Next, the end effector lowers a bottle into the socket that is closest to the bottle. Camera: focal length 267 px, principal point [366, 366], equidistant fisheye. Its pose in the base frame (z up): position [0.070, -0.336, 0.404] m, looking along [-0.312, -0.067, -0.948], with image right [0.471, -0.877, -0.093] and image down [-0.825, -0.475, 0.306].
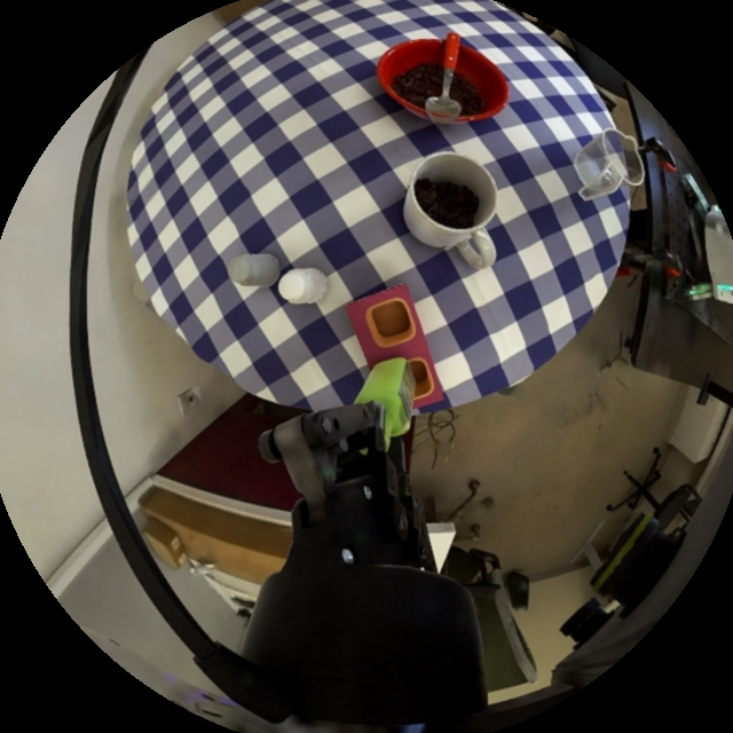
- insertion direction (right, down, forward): [0.09, -0.31, 0.95]
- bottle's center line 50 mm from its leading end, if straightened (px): [395, 396]

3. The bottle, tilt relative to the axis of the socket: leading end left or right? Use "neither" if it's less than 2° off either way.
right

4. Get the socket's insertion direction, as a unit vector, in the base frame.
[0.00, 0.00, -1.00]

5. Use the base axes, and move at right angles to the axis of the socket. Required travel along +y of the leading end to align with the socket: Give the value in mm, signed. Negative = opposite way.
-20
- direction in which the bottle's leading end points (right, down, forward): [0.23, -0.37, 0.90]
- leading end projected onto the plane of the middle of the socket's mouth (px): [394, 373]

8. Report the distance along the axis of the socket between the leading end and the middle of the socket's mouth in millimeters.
Unclear at this size: probably 1 to 32 mm. A closer look would help.

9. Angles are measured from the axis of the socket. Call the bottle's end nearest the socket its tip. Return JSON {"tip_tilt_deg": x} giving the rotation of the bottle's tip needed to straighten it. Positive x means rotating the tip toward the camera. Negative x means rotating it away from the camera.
{"tip_tilt_deg": -3.2}

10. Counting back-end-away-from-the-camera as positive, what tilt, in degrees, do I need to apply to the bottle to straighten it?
-3.2 degrees
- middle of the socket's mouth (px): [411, 380]
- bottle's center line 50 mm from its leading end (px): [387, 399]
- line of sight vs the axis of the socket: 21.2°

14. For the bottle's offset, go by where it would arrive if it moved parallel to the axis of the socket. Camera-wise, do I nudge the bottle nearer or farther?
farther

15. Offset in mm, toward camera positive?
10 mm

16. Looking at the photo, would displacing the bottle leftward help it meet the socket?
No

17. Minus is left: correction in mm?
17 mm

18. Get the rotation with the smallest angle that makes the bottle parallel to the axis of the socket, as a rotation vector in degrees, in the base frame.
[5, 8, 0]
